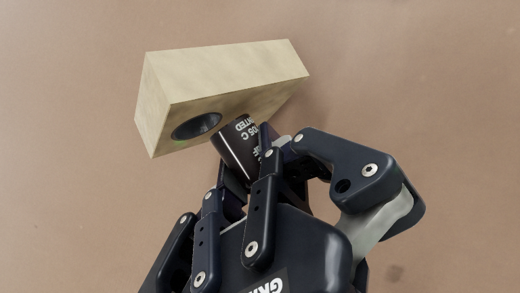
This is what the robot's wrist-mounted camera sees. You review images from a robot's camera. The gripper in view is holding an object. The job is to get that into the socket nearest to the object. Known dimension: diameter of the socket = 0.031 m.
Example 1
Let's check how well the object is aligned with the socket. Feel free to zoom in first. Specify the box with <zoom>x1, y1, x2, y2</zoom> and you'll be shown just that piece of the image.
<zoom>130, 40, 320, 230</zoom>
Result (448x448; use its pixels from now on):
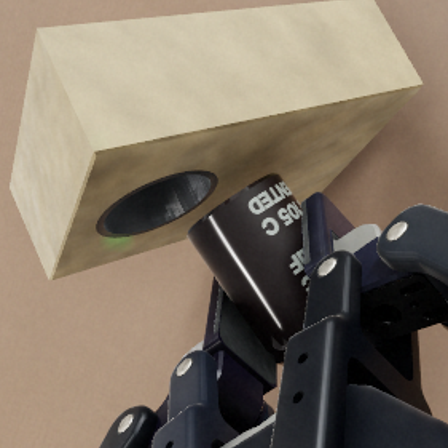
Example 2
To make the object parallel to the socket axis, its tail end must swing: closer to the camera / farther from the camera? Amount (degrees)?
12 deg closer
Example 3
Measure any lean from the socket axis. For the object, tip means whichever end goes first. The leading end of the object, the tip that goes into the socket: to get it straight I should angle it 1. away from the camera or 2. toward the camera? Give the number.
1
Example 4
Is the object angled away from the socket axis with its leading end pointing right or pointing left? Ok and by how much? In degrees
9 deg left
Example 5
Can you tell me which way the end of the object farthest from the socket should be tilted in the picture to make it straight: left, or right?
Left
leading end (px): [231, 202]
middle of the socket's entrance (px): [158, 205]
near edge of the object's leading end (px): [232, 194]
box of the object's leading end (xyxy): [184, 170, 277, 234]
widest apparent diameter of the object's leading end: 111 px
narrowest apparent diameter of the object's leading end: 11 px
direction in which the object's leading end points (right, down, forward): [-0.57, -0.82, -0.03]
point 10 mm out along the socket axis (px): [173, 237]
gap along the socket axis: 8.5 mm
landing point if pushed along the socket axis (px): [218, 176]
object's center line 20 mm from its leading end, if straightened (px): [263, 267]
